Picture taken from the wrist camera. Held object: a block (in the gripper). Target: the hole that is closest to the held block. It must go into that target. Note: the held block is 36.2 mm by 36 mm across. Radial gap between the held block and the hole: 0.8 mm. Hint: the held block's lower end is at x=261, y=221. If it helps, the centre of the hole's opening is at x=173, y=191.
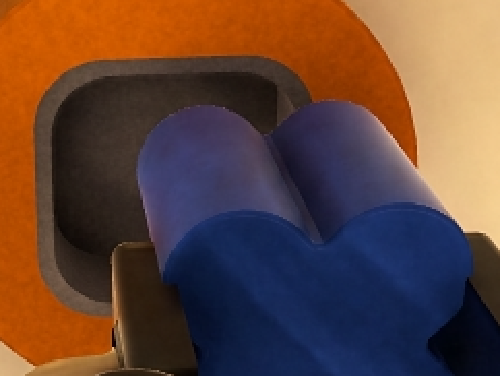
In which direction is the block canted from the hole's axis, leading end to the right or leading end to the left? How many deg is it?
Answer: 0°
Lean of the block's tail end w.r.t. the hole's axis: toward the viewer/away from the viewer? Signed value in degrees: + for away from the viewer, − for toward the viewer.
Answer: 0
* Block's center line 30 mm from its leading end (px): x=301, y=314
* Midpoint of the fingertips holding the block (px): x=290, y=299
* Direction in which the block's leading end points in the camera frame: [0.00, -0.41, 0.91]
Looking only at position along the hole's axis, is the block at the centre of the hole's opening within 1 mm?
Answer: No
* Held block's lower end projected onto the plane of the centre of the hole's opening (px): x=247, y=183
